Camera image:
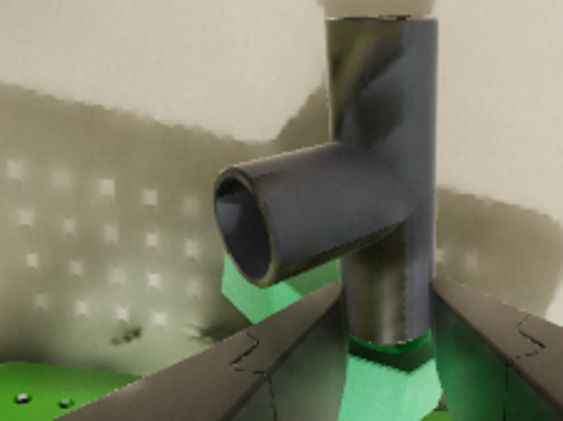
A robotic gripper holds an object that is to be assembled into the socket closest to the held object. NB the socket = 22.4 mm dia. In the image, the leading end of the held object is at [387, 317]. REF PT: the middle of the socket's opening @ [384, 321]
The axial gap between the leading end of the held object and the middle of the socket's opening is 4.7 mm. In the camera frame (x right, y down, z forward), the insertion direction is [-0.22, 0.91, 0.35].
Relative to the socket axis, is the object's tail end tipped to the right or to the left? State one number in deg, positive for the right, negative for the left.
-14
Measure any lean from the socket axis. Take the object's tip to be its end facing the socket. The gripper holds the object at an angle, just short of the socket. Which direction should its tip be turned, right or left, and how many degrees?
Left, 14 degrees
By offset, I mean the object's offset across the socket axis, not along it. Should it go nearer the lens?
No
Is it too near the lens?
Yes
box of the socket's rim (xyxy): [338, 295, 429, 353]
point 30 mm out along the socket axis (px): [413, 209]
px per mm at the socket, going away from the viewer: 2.4
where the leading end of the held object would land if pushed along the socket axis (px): [383, 333]
